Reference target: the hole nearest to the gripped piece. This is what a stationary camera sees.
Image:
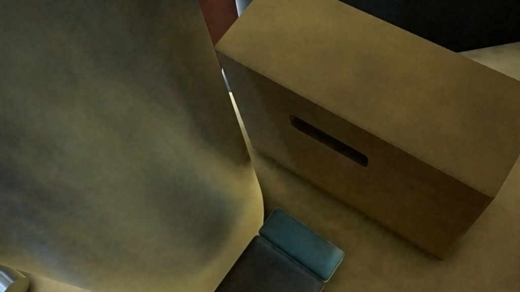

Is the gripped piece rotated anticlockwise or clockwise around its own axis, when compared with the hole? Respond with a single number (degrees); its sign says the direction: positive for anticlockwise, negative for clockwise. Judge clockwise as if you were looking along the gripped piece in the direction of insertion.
-6

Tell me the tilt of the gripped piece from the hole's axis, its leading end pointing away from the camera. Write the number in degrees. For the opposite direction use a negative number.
0

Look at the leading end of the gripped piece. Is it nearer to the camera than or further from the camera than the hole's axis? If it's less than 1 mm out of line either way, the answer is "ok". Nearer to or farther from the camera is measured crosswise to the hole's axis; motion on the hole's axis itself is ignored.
further

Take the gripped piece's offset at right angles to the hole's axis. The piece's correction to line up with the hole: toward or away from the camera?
Toward

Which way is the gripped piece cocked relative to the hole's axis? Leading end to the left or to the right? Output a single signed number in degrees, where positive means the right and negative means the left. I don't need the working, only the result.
1

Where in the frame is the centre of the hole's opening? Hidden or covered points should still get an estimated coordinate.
(327, 140)

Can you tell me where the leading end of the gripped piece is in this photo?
(310, 230)

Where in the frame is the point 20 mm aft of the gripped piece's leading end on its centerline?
(273, 284)

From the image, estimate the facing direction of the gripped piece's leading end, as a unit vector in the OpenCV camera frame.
[0.59, -0.77, 0.25]

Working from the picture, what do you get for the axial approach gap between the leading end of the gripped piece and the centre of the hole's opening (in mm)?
22.5 mm

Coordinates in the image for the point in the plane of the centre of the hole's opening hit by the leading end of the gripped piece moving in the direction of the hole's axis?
(349, 173)
